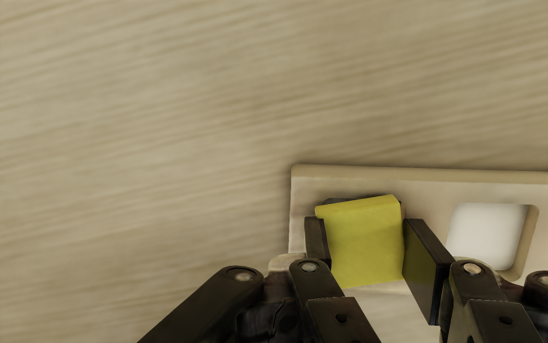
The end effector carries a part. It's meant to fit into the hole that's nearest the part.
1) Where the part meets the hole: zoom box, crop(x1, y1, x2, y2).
crop(260, 140, 450, 330)
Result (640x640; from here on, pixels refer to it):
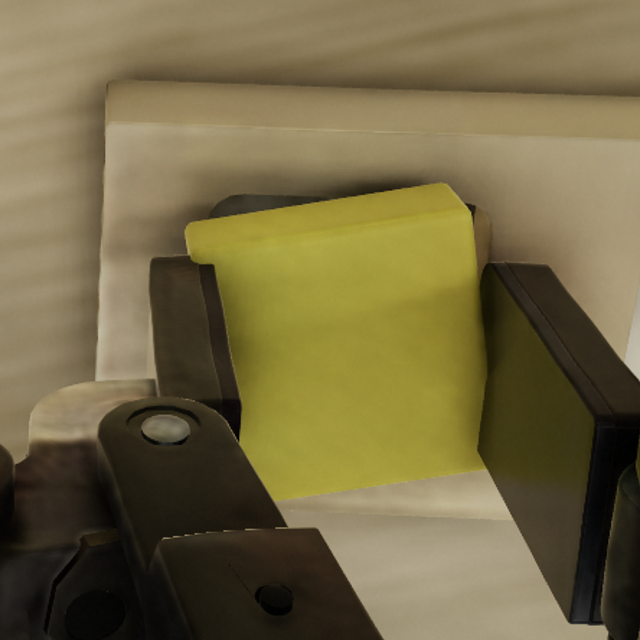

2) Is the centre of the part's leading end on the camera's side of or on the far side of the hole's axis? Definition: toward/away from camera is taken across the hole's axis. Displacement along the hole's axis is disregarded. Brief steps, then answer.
Leading end at (331, 326), hole at (337, 333)
Gap along the axis ≈ 6.0 mm
Pushed straight in, it lands at (325, 300)
Its miss has a component of 34.9 px towards the camera
Scale that way ≈ 7.2 px/mm
Offset = 34.9 / 7.2 = 4.8 mm
So: camera's side

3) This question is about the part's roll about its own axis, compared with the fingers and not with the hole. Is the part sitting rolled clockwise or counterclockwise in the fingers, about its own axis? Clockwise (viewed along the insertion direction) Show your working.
Across its leading end, its midline runs from (202, 346) to (462, 306)
Square in the fingers, that would run from (200, 324) to (462, 327)
So it's rolled about 10° counterclockwise
So: counterclockwise

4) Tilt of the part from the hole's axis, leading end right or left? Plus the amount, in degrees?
4° left

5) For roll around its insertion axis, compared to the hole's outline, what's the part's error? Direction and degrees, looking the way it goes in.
Counterclockwise 11°

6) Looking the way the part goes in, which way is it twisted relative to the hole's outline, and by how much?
Counterclockwise, 11°

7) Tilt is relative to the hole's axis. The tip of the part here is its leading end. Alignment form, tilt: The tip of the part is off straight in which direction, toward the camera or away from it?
The tip is off straight by 8° away from the camera.

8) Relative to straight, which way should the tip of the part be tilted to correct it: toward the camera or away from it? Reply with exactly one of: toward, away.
toward

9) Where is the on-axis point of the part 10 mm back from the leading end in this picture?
(347, 360)

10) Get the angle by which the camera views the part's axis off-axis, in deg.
24

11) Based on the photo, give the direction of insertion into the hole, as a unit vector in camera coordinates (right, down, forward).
[0.04, -0.39, 0.92]

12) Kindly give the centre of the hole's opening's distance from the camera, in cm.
18.8 cm

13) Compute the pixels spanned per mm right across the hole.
8.3

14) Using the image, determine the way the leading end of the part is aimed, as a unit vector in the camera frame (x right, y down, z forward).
[0.01, -0.24, 0.97]

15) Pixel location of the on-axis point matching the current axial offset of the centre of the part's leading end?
(344, 359)

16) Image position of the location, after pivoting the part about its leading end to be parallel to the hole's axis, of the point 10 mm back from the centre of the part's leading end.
(343, 373)
